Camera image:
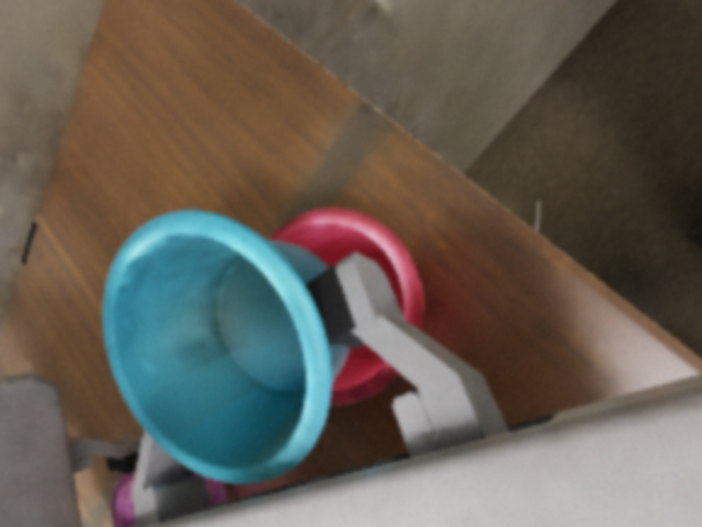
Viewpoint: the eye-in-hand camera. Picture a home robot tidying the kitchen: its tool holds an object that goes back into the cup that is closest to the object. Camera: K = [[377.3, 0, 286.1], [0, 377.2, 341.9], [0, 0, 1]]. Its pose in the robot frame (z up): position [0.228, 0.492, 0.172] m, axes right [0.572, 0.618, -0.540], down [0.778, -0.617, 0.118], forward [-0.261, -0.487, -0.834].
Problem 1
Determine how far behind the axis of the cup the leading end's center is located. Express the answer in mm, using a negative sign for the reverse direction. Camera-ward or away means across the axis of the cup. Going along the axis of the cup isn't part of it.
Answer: +13.5

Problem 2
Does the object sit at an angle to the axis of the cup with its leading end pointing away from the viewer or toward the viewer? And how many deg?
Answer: Away, 3.0°

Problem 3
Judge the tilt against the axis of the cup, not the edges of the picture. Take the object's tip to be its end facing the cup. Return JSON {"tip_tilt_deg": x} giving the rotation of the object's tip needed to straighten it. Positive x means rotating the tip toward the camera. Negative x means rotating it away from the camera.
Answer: {"tip_tilt_deg": 3.0}

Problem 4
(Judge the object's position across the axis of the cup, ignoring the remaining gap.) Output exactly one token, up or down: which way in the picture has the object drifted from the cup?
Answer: down

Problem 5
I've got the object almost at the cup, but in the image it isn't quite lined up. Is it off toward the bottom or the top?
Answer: bottom

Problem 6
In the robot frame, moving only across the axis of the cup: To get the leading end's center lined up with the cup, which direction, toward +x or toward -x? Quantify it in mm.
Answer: +x, 5.6 mm

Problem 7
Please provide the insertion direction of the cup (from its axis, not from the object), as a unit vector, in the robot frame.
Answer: [0.00, 0.00, -1.00]

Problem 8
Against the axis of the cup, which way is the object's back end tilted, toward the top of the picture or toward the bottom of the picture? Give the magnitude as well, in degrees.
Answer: Down, 9.3°

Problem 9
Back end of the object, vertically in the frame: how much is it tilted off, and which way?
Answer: 9.3°, down

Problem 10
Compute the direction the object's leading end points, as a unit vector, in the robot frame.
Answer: [-0.16, 0.05, -0.99]
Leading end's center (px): (279, 321)
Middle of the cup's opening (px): (319, 309)
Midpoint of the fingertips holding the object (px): (239, 331)
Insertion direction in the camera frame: [0.54, -0.12, 0.83]
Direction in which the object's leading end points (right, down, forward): [0.47, -0.27, 0.84]
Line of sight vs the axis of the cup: 27.9°
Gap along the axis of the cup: 6.2 mm
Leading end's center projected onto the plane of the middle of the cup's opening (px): (289, 320)
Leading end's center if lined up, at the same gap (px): (311, 310)
